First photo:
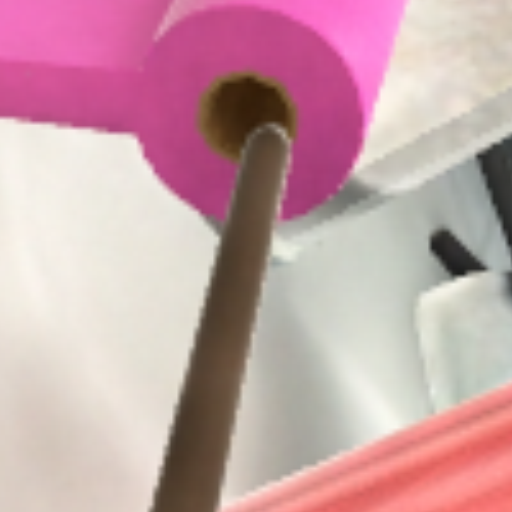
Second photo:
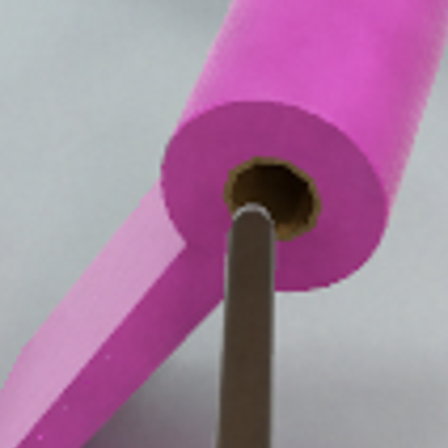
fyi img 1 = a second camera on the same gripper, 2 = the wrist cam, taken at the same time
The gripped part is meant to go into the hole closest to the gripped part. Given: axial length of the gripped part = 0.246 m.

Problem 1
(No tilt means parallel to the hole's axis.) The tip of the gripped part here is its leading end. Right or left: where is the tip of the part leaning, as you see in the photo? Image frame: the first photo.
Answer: left
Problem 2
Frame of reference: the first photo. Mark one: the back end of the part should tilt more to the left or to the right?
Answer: left
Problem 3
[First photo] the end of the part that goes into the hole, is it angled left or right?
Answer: left
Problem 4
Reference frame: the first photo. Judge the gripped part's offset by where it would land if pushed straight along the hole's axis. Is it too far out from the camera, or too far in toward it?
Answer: Too far in toward the camera, 2.9 mm.
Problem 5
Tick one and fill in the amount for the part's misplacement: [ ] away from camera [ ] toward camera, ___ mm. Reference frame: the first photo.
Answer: Toward camera, 2.9 mm
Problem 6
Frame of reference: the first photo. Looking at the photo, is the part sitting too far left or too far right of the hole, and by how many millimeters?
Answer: Too far right, 2.5 mm
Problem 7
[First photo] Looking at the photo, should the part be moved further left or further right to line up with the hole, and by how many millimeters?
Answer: Further left, 2.5 mm
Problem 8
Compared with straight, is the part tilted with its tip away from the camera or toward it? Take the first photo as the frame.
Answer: It's tilted with its tip toward the camera.
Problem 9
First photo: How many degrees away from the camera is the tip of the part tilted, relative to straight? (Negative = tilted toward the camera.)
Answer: -12°
